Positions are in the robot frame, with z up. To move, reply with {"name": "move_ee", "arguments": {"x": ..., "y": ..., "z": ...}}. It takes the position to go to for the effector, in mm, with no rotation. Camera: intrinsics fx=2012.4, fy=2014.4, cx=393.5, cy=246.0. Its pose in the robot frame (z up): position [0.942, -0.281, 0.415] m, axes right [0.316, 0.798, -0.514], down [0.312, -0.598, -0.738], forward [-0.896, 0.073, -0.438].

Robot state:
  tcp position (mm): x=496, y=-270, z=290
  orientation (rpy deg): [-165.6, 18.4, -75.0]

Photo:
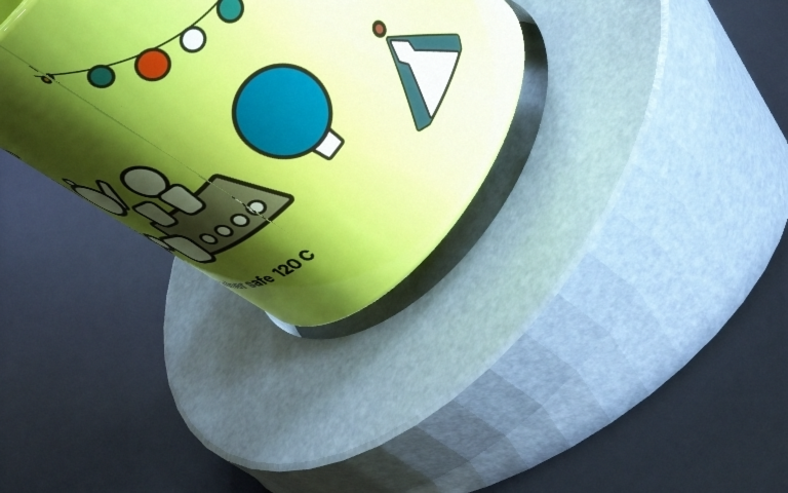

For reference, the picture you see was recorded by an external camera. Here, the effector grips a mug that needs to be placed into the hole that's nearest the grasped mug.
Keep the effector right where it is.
{"name": "move_ee", "arguments": {"x": 496, "y": -270, "z": 290}}
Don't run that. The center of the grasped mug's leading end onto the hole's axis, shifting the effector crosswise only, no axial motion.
{"name": "move_ee", "arguments": {"x": 490, "y": -270, "z": 291}}
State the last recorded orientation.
[-165.6, 18.4, -75.0]
